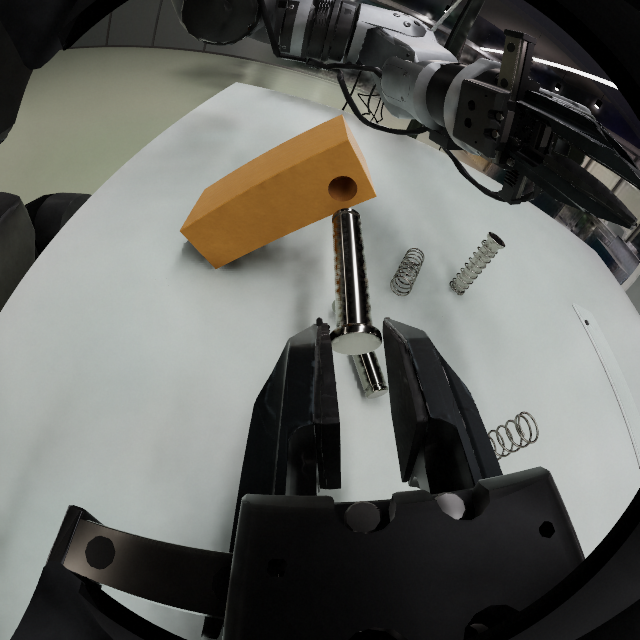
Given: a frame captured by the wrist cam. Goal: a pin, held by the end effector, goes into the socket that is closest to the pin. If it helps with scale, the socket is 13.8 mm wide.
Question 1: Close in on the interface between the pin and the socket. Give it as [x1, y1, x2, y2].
[240, 120, 430, 310]
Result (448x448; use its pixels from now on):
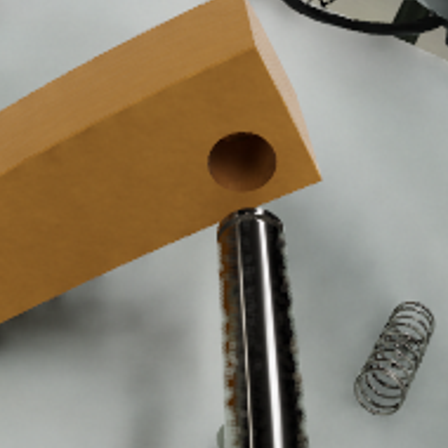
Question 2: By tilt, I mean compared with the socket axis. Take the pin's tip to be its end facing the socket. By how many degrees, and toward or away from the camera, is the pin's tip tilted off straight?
10 degrees, toward the camera.
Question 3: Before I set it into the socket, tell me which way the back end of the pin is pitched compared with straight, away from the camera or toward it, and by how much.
Away from the camera by 10°
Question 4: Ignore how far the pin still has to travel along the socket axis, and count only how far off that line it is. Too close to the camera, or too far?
Too far.
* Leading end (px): (250, 230)
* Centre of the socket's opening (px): (242, 162)
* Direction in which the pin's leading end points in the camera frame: [-0.01, -0.87, 0.49]
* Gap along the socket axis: 23 mm
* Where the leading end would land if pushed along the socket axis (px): (243, 172)
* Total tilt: 10 degrees
